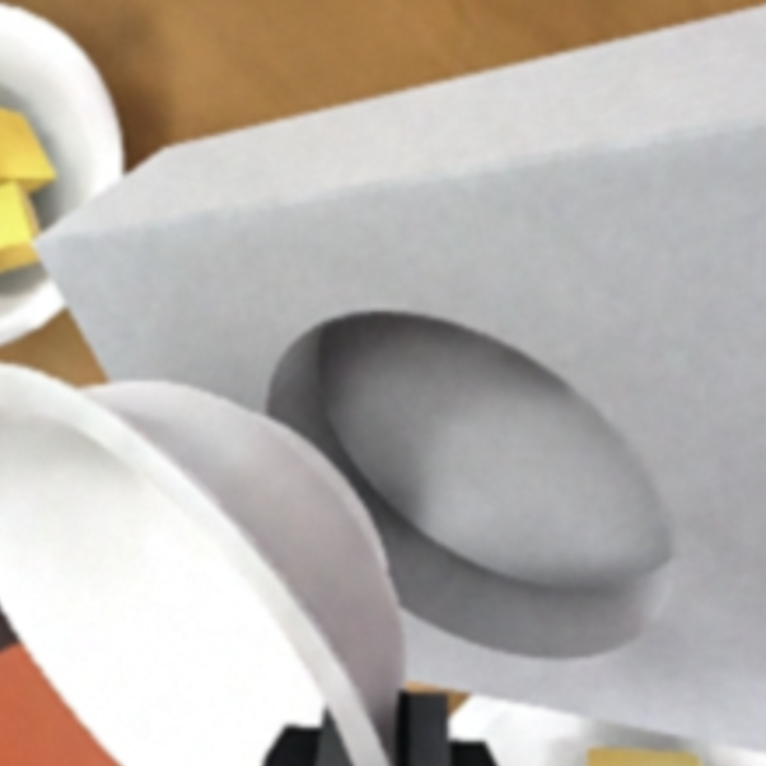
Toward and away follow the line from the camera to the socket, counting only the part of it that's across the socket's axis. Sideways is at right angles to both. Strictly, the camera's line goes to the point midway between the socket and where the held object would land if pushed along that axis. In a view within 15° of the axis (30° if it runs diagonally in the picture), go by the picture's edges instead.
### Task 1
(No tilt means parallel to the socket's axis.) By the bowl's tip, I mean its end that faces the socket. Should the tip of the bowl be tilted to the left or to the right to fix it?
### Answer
The tip should be tilted to the left.

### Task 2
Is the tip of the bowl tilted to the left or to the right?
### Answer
The tip is tilted to the right.

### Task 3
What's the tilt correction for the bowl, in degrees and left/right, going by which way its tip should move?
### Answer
8° left

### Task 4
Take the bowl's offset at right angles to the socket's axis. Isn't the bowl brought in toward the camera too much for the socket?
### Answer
No

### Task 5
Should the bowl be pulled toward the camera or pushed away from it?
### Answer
pulled

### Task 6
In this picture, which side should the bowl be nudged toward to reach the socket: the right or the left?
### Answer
It should be nudged toward the right.

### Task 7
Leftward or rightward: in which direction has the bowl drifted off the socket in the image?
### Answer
Leftward
